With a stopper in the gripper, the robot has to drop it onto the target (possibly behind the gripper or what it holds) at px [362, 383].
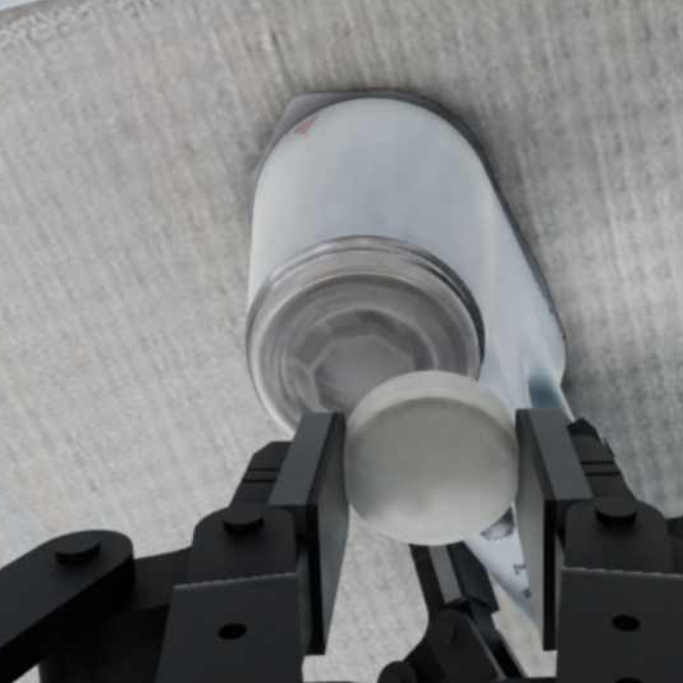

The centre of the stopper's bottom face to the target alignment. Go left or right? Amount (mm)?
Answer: Left, 14 mm

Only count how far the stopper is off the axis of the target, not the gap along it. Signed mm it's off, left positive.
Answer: -14 mm

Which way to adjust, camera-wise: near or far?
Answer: Far.

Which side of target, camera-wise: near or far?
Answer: Near.

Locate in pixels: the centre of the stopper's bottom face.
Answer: (431, 446)

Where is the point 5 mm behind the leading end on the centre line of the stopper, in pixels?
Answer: (431, 463)

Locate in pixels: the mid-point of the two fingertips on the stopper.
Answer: (431, 479)

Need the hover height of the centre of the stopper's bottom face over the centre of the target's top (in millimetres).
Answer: 41 mm

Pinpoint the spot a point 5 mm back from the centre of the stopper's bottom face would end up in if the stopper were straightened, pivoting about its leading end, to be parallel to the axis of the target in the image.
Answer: (431, 463)

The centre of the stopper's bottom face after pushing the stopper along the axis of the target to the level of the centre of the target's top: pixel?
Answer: (427, 334)
